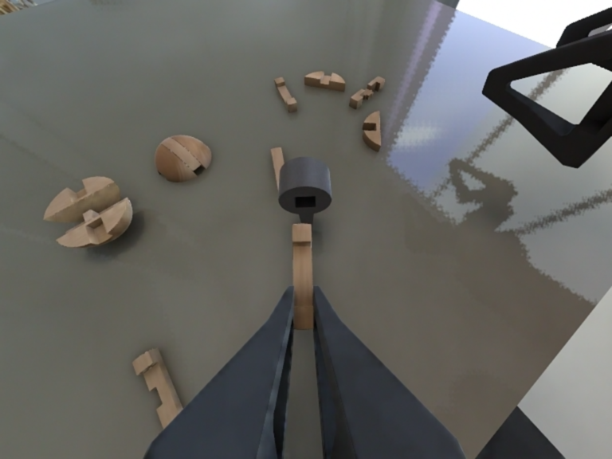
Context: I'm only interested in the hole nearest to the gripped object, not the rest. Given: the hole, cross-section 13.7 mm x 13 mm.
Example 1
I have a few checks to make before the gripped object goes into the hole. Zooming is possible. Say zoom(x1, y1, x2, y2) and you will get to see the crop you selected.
zoom(230, 170, 360, 300)
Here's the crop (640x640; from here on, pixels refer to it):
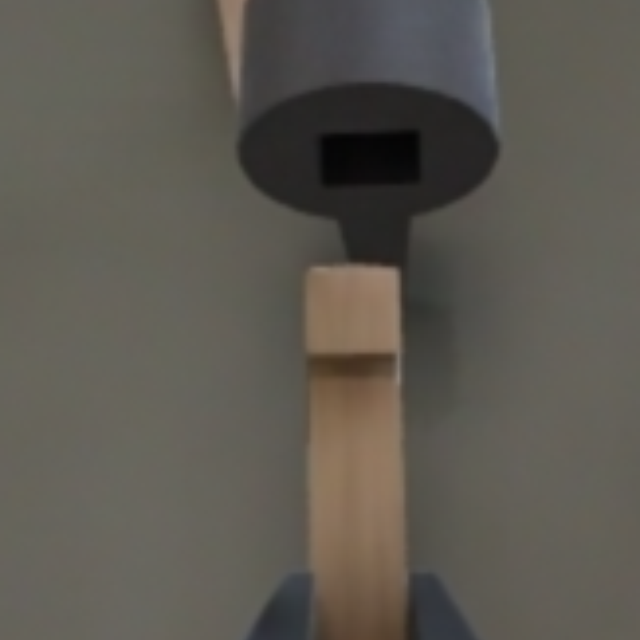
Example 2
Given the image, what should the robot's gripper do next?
Tilt the gripped object's back end 8 degrees toward the camera, pivoting on its leading end. Twist it 3 degrees counterclockwise, as seen from its back end. Shift the gripped object 2.5 mm right. Then guide it straight in.
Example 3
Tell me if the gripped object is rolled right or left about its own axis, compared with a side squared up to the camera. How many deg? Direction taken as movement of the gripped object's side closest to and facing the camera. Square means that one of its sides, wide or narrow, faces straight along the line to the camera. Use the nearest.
0 degrees
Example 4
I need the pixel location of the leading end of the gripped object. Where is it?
(351, 270)
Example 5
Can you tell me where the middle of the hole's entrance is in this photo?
(369, 160)
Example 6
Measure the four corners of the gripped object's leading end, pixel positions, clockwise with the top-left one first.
(304, 258), (398, 256), (394, 281), (308, 283)
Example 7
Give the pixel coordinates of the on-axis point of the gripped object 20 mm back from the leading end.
(355, 431)
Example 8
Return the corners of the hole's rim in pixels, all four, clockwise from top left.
(311, 134), (421, 130), (421, 183), (321, 187)
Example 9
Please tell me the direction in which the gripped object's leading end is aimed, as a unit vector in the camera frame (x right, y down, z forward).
[-0.03, -0.96, 0.28]
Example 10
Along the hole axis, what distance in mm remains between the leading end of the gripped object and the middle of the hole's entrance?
15.8 mm
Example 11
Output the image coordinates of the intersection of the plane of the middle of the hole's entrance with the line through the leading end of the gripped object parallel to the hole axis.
(350, 161)
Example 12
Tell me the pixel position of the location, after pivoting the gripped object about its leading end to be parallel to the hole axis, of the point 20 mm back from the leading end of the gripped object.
(354, 426)
